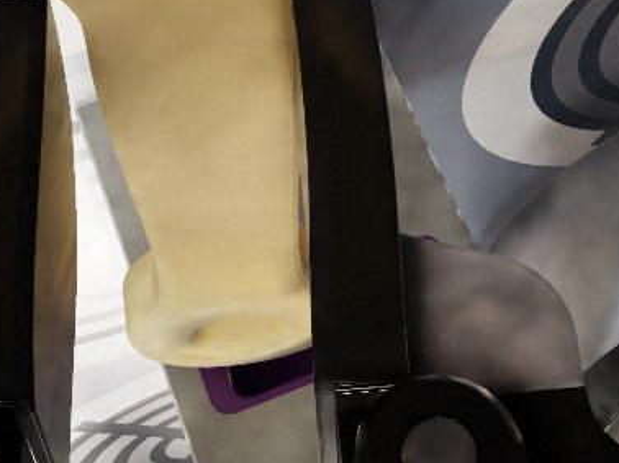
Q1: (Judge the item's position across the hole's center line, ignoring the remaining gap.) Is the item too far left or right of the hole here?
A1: left
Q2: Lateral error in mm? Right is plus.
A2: -11.9 mm
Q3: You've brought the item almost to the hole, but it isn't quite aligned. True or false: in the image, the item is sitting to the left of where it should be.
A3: True
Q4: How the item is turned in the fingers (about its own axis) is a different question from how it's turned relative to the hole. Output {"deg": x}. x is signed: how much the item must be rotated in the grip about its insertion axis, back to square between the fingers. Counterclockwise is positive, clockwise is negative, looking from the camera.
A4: {"deg": -4}
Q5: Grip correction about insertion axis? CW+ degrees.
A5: +4°
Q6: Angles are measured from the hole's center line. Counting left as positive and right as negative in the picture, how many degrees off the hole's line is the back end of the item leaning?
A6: -4°
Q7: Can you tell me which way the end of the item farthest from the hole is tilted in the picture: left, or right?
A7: Right
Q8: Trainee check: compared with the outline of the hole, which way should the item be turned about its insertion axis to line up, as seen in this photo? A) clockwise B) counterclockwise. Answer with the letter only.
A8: B
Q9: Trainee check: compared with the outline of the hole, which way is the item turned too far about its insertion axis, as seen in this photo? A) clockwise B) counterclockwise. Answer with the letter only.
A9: A
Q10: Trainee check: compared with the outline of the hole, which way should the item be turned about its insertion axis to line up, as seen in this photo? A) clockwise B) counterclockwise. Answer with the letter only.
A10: B
